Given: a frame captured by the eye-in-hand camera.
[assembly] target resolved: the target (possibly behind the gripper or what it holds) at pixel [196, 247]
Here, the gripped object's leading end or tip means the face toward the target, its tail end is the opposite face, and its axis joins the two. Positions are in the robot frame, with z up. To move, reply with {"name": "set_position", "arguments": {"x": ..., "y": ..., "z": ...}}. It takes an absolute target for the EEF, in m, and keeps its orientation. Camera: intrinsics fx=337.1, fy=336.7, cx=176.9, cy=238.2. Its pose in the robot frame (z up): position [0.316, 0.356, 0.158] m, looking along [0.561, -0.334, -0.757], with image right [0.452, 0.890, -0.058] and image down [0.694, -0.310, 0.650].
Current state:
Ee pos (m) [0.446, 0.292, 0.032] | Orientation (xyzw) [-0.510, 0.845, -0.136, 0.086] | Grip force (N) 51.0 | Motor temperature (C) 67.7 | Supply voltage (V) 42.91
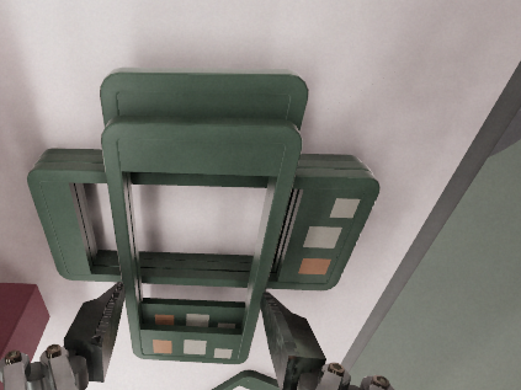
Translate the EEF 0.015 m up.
{"name": "set_position", "arguments": {"x": 0.446, "y": 0.292, "z": 0.047}}

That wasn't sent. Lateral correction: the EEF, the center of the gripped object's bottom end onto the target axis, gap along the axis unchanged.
{"name": "set_position", "arguments": {"x": 0.433, "y": 0.299, "z": 0.032}}
